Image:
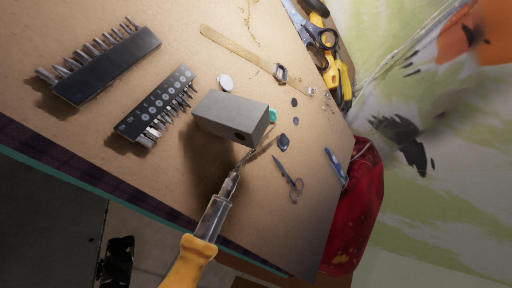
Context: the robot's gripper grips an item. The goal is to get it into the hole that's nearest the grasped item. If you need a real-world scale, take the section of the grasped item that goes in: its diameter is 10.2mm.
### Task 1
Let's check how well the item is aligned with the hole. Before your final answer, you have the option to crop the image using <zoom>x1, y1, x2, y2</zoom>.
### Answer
<zoom>180, 120, 280, 220</zoom>
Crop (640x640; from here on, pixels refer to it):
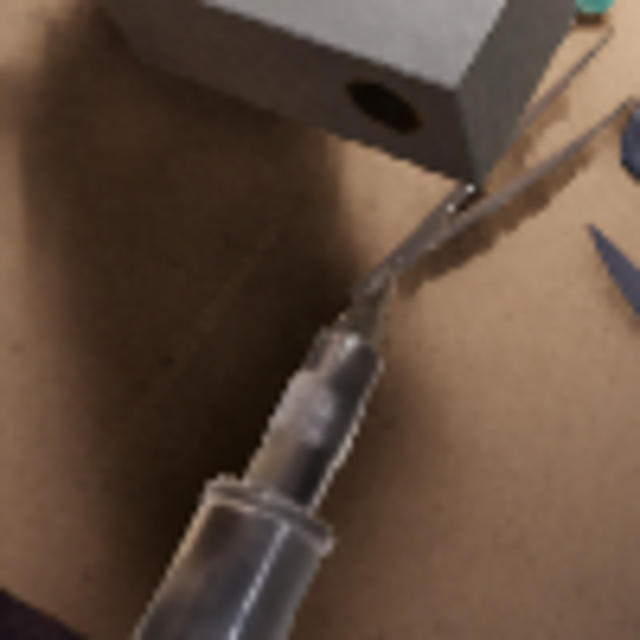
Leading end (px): (392, 264)
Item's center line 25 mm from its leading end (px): (318, 415)

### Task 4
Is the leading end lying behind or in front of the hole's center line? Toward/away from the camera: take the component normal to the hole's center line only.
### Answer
Behind

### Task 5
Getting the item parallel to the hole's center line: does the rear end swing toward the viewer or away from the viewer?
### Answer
Away

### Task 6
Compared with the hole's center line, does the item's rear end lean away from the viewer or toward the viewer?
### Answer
Toward
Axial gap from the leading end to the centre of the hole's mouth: 14.8 mm
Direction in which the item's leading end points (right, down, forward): [0.37, -0.79, 0.50]
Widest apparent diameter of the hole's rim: 83 px
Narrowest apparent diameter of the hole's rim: 33 px
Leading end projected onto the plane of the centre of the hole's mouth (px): (438, 185)
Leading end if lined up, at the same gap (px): (331, 190)
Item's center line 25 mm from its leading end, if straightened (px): (307, 413)

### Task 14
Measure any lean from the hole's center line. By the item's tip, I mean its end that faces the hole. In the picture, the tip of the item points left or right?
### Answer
left

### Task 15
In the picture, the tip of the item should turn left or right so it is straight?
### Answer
right
